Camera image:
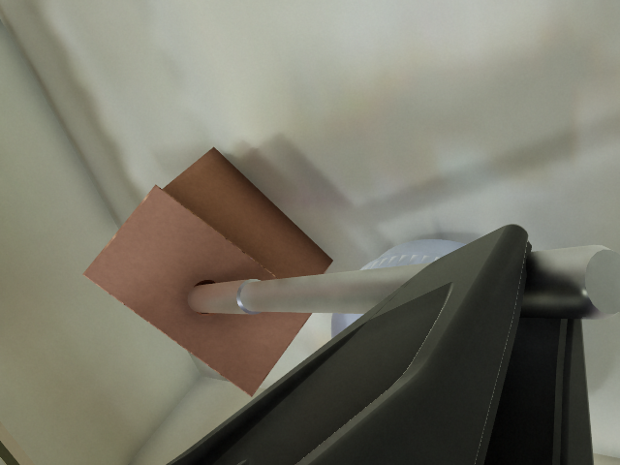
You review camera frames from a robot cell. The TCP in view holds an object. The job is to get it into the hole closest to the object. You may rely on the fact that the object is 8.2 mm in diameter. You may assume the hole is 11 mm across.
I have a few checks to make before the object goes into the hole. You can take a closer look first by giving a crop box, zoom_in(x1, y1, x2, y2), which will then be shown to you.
zoom_in(160, 240, 260, 340)
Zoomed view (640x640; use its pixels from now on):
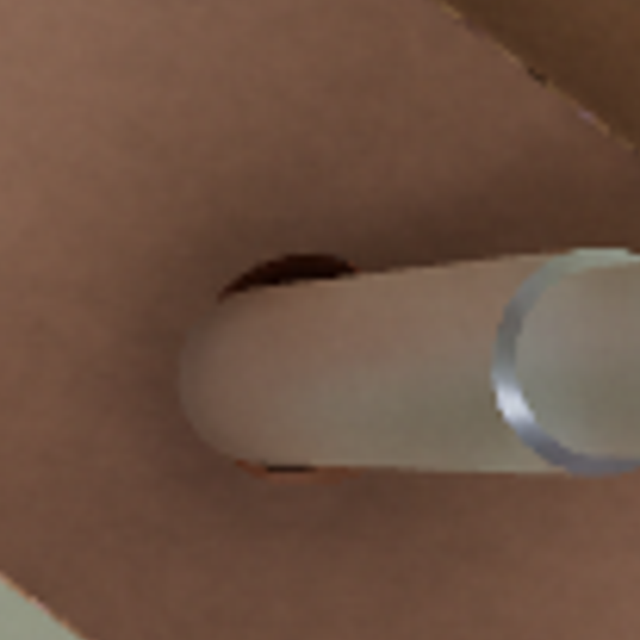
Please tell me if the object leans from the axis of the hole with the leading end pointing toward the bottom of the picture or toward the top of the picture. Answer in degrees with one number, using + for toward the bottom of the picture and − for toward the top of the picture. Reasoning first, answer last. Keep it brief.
Leading end at (263, 375)
30 mm back along its center line: (446, 367)
If it were straight, that would be at (306, 410)
The difference has a component of 40.0 px toward the top of the picture
At about 24.94 px/mm, that's 40.0 / 24.94 = 1.6 mm
Its rear end leans asin(1.6 / 30) = 3° that way, so its leading end points toward the bottom of the picture
Answer: +3
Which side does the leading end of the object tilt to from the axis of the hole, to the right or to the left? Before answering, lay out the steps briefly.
Leading end at (263, 375)
30 mm back along its center line: (446, 367)
If it were straight, that would be at (306, 410)
The difference has a component of 141.3 px to the right
At about 25.0 px/mm, that's 141.3 / 25.0 = 5.7 mm
Its rear end leans asin(5.7 / 30) = 11° that way, so its leading end points to the left
Answer: Left
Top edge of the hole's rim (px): (309, 253)
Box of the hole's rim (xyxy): [190, 254, 424, 487]
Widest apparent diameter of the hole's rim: 238 px
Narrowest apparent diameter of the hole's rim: 230 px
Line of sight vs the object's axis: 14°
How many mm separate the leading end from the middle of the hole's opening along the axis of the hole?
Unclear from nearly end-on: roughly 0 to 14 mm. A side view would settle it.
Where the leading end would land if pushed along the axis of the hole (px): (262, 374)
